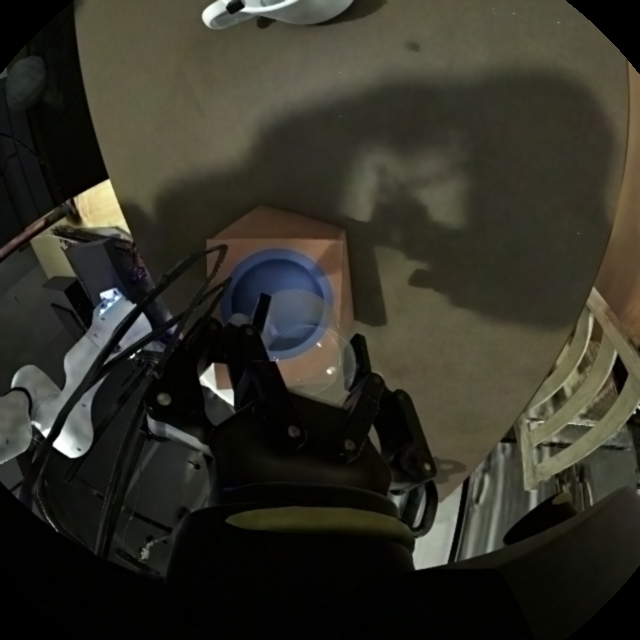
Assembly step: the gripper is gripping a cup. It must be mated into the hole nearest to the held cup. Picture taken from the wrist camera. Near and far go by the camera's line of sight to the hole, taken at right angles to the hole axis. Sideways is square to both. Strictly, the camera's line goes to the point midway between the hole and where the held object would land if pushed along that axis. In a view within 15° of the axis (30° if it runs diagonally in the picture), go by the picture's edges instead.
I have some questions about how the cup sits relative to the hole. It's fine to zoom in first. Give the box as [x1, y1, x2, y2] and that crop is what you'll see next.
[170, 220, 420, 470]
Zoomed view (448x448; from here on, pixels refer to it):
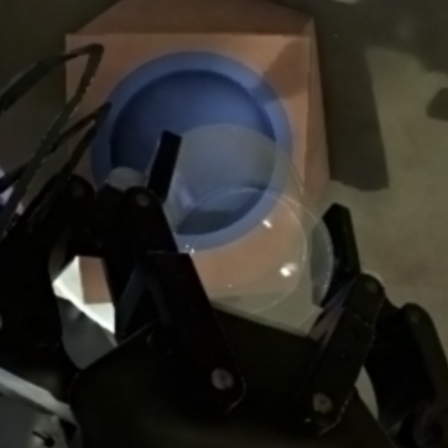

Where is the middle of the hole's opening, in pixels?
(193, 155)

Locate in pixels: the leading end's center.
(222, 208)

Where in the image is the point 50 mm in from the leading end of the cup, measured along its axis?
(237, 238)

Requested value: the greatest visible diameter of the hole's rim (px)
169 px

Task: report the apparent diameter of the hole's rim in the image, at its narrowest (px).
164 px

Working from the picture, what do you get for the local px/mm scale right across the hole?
2.2

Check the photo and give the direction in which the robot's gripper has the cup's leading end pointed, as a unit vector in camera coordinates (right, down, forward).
[-0.20, -0.16, 0.97]

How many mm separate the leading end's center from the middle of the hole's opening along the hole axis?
Hard to tell when looking along the axis: about 0 to 12 mm. A look from the side would settle it.

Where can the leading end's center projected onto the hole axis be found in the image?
(195, 159)

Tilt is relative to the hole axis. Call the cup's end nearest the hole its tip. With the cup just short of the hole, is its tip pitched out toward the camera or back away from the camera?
Back away from the camera

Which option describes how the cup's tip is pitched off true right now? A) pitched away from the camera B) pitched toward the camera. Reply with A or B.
A

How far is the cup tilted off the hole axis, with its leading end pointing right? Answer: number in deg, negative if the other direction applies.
0

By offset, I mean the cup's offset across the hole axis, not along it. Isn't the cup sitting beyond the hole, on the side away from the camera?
Yes
